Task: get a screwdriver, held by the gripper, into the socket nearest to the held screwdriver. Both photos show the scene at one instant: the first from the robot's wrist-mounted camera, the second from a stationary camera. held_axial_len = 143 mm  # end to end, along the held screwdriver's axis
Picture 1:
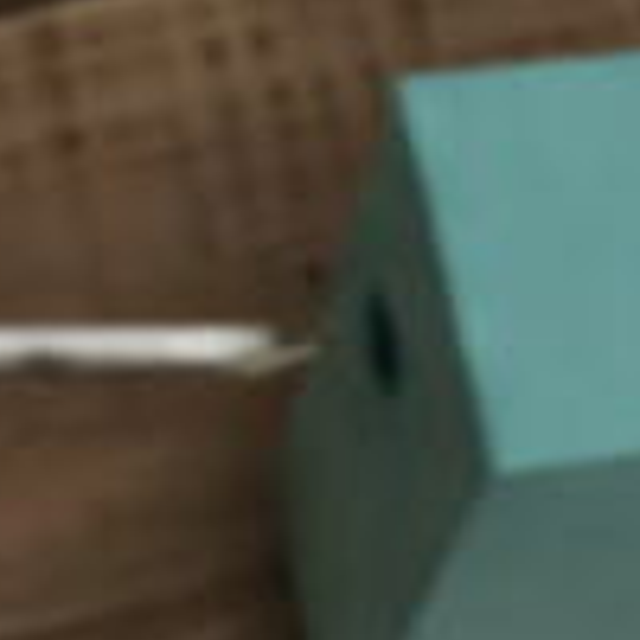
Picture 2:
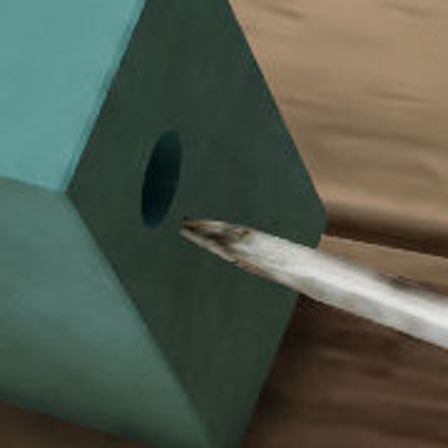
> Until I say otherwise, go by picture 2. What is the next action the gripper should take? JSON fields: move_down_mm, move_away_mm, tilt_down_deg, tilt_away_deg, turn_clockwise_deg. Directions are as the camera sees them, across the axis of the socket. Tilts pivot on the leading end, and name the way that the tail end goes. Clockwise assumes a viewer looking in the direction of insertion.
{"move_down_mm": -3.7, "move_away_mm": -3.4, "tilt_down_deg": -5, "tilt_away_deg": 4, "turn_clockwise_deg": 0}
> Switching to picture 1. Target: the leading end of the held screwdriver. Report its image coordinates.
(342, 347)
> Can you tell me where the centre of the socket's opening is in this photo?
(383, 347)
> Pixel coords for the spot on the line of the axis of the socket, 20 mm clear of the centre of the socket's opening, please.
(120, 381)
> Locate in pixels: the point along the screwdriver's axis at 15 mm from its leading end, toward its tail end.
(148, 351)
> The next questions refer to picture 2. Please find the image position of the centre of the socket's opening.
(161, 179)
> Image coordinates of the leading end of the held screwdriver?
(182, 225)
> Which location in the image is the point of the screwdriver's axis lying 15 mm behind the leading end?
(320, 276)
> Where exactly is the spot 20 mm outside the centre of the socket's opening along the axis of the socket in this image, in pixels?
(357, 232)
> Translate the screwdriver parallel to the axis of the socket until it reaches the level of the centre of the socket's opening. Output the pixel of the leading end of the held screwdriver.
(162, 219)
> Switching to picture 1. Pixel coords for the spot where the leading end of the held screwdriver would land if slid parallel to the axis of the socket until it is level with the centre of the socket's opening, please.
(367, 344)
